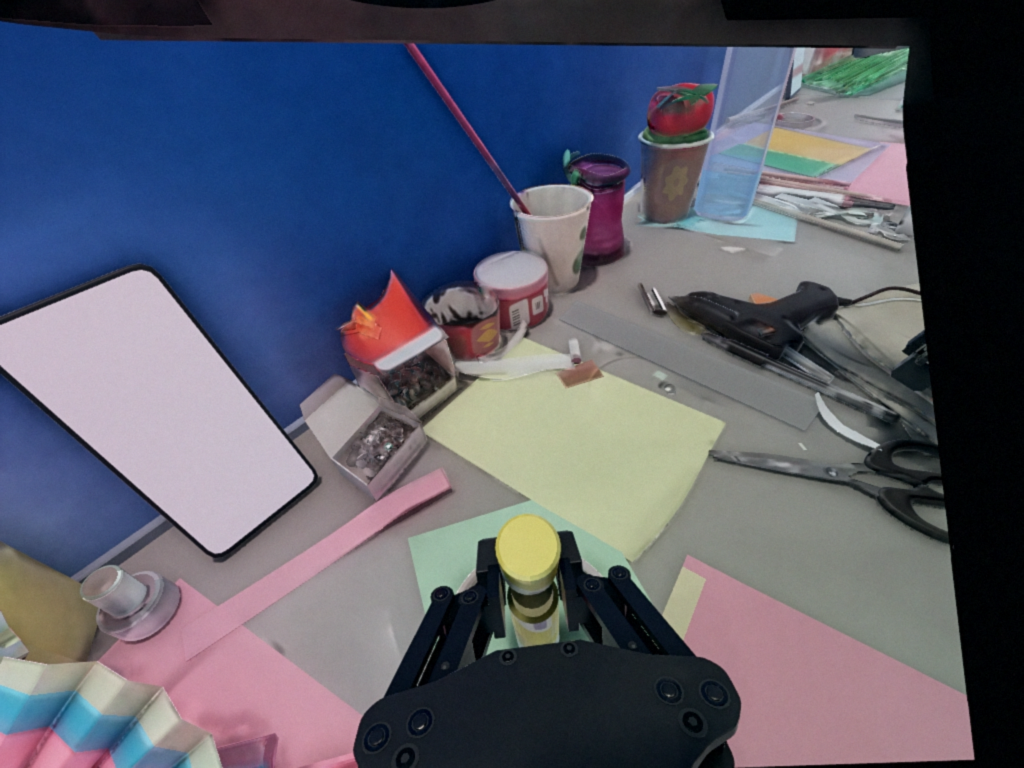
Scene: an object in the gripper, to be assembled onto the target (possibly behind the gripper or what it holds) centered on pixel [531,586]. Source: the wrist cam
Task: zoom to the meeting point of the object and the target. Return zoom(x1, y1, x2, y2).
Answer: zoom(450, 470, 610, 630)
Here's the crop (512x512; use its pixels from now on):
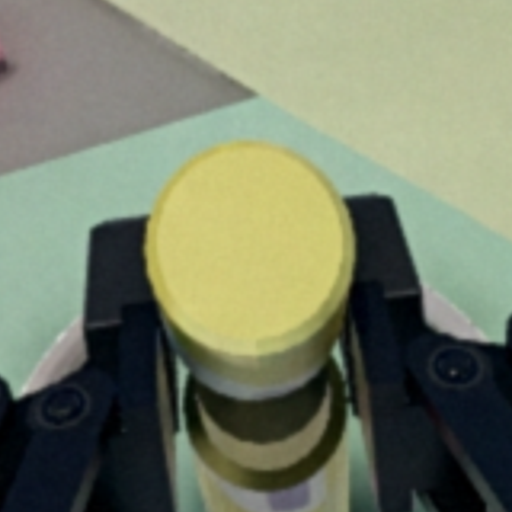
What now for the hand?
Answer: Swing the object's top 10° to the far side, pivoting on its leading end. Move the object 2.2 mm to the near side. Then push it straight on.
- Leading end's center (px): (252, 298)
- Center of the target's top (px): (261, 371)
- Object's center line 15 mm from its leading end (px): (250, 263)
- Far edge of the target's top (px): (252, 302)
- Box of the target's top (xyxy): [194, 304, 327, 443]
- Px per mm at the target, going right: 8.3
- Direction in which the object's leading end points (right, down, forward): [0.05, 0.58, 0.81]
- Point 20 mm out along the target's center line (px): (252, 302)
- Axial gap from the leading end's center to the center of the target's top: 15.7 mm
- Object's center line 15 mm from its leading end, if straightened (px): (245, 240)
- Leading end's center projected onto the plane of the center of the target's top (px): (259, 352)
